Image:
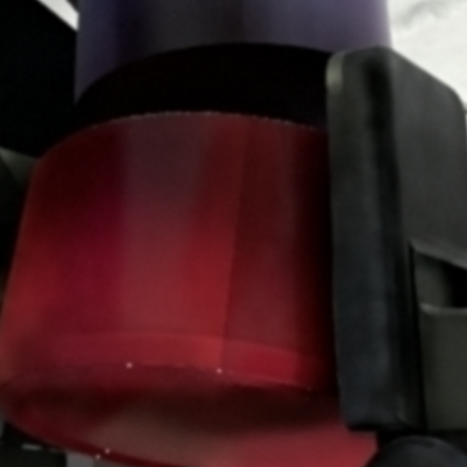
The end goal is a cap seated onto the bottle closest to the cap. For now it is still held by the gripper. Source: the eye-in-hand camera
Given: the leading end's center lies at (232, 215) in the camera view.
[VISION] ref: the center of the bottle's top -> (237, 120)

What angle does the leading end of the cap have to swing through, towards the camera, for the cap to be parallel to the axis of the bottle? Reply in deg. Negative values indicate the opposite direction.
4.8
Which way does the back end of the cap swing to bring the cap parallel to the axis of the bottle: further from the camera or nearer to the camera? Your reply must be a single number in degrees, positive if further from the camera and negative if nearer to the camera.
4.8
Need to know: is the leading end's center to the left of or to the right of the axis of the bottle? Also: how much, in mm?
1.1 mm left
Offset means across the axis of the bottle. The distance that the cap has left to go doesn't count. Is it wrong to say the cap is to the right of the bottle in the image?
Yes
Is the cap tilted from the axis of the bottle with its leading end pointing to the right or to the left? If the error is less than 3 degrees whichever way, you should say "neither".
right
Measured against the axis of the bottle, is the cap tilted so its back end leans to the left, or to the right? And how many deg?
8.7 degrees left
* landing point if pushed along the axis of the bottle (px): (228, 120)
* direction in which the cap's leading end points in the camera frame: [0.13, -0.86, 0.50]
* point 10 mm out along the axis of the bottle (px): (240, 192)
